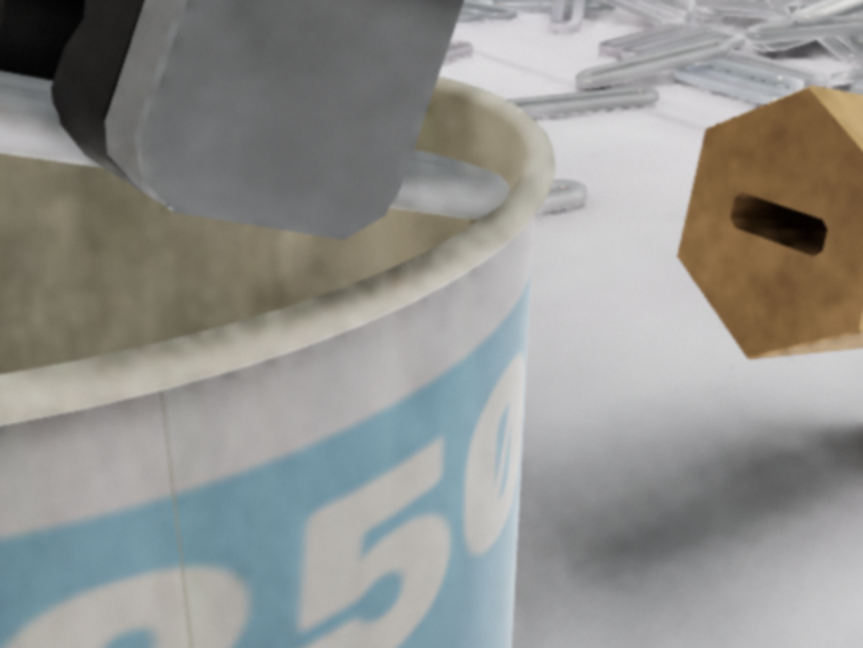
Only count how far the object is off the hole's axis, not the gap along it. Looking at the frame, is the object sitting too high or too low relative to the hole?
Too high

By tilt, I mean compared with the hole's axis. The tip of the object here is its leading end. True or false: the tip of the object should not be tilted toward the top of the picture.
False

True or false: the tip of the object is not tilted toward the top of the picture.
True
